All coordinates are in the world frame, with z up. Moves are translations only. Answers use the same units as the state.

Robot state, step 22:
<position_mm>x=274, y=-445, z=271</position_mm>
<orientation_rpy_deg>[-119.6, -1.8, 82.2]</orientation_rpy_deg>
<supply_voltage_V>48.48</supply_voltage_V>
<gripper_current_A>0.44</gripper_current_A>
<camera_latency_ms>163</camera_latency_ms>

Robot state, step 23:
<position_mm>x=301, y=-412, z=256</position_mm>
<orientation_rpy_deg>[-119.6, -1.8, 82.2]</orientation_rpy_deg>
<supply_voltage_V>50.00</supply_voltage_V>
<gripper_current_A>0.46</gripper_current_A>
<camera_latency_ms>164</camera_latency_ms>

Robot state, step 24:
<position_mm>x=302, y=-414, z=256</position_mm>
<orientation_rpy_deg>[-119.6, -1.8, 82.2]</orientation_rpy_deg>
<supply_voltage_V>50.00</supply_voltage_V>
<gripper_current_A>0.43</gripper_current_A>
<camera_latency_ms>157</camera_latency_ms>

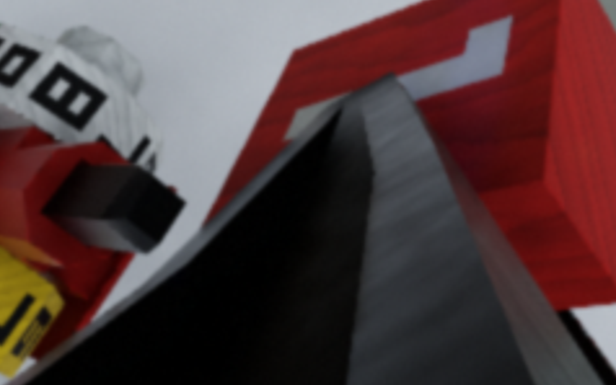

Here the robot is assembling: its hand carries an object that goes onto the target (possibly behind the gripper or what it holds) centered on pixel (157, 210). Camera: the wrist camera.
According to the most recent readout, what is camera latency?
157 ms

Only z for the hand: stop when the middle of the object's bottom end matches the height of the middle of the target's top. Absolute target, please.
x=302, y=-414, z=218

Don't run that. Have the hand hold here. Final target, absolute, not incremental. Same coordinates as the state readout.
x=302, y=-414, z=256

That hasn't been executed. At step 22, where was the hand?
x=274, y=-445, z=271
